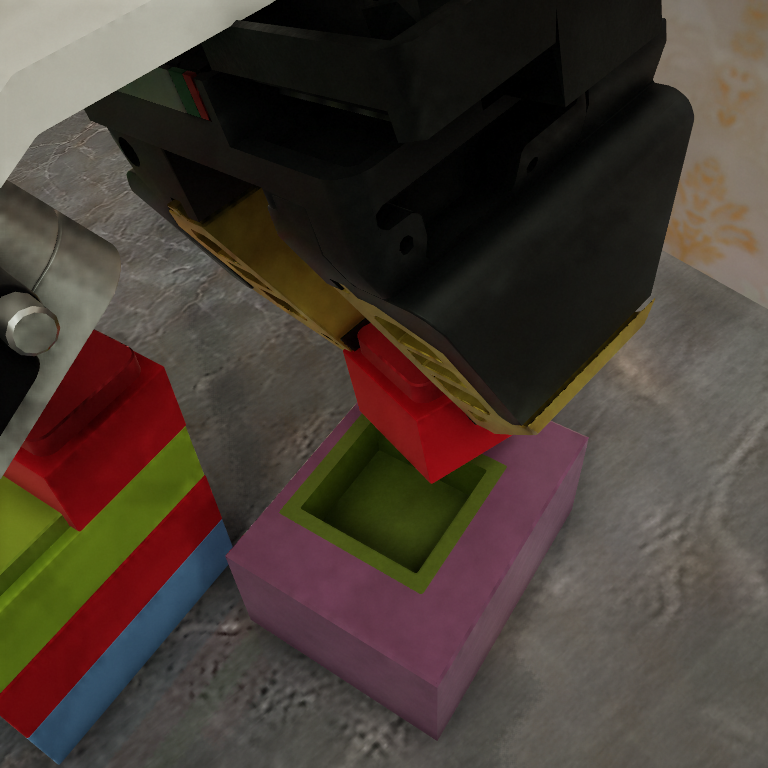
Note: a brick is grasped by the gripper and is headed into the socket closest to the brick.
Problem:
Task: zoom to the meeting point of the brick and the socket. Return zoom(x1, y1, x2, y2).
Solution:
zoom(180, 250, 610, 680)
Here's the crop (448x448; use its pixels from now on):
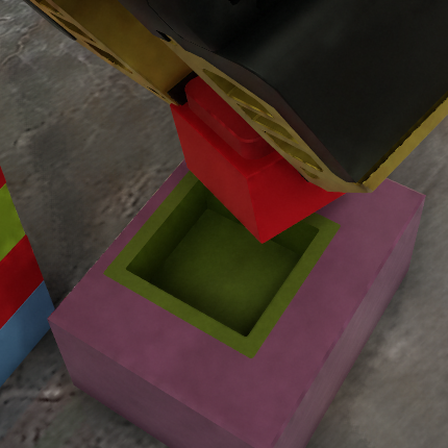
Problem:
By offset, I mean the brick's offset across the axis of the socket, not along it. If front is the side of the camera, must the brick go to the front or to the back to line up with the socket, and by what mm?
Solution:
To the front, 12 mm.
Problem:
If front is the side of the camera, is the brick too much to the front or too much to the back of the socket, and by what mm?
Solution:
Too much to the back, 12 mm.
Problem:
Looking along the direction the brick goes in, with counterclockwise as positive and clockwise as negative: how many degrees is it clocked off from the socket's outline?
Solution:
-24.2°
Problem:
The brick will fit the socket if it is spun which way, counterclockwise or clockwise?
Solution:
counterclockwise
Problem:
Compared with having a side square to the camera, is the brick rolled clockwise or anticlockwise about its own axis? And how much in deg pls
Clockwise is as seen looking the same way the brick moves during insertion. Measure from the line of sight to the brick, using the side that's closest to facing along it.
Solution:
27.8° anticlockwise
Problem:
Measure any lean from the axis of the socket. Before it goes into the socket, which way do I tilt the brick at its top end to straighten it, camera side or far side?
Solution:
Camera side
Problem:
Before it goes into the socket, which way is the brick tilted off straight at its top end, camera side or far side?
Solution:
Far side
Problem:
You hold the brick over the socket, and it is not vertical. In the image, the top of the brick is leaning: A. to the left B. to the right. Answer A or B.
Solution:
A
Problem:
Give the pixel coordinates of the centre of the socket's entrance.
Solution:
(223, 249)
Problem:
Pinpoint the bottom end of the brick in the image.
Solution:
(280, 169)
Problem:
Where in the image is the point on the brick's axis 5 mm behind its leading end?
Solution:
(277, 153)
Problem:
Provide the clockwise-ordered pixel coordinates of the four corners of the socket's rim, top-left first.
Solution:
(204, 173), (320, 229), (246, 337), (124, 269)
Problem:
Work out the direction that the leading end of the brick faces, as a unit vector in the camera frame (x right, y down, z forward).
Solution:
[0.19, 0.75, 0.64]
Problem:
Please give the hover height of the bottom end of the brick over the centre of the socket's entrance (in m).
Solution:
0.014
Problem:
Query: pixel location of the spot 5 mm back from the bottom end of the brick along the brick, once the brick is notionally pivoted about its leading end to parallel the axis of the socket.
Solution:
(280, 155)
